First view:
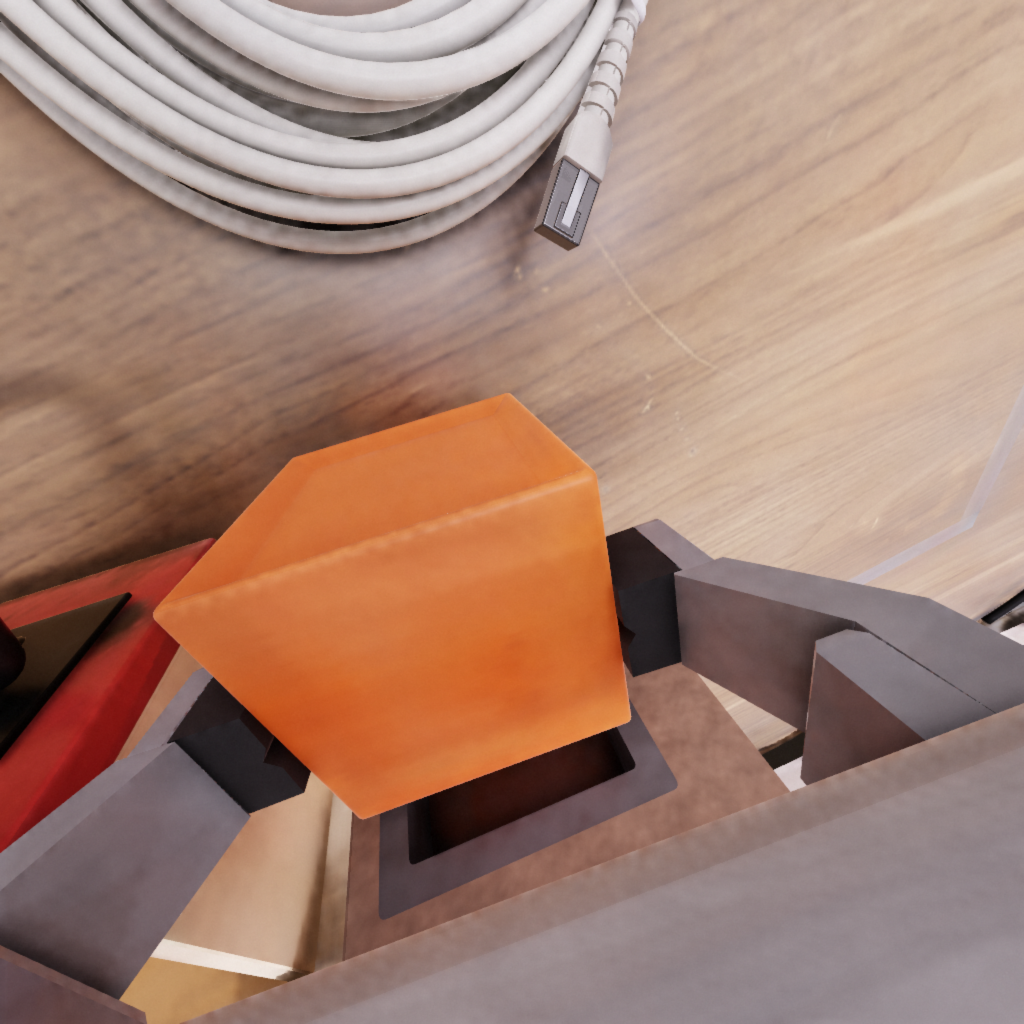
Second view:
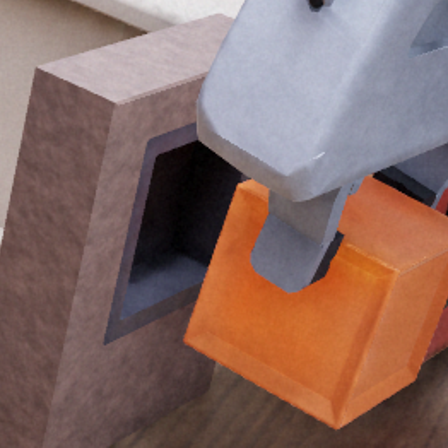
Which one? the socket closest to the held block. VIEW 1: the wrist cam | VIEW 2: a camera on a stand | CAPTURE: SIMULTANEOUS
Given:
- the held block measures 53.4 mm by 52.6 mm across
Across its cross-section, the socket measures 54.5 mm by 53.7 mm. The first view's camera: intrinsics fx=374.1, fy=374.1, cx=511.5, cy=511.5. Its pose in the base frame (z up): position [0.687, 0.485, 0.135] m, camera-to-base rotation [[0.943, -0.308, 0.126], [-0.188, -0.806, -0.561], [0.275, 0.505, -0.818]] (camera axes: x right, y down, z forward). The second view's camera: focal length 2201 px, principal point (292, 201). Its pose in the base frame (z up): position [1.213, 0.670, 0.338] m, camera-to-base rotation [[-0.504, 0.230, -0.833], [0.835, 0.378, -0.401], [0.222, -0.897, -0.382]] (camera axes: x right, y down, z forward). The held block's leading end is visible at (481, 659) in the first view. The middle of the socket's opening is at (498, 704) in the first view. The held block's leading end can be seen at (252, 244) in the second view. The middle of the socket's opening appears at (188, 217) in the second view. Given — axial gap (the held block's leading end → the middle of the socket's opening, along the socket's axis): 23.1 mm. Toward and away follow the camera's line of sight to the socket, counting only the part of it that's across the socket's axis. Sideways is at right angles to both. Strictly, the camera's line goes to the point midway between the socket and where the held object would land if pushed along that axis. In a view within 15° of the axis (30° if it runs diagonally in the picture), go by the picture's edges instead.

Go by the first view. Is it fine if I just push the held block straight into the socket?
Not yet. Swing the held block's back end 5° closer to the camera, pivoting on its leading end. Turn it 3° counterclockwise, as seen from its back end. Shift the held block 0.0010 m farther from the camera. Then slide it straight in.
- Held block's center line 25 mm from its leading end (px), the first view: (448, 584)
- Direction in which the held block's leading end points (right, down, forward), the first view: [0.24, 0.83, 0.50]
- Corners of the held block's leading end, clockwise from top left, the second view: (236, 182), (322, 150), (267, 300), (180, 342)
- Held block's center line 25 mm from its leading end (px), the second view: (323, 282)
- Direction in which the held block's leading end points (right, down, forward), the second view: [-0.83, -0.44, 0.34]
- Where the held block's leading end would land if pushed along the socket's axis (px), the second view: (189, 214)
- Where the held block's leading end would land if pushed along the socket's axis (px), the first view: (500, 707)
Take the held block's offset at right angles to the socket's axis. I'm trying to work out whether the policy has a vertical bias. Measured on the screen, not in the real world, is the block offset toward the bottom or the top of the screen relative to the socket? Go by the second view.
Top
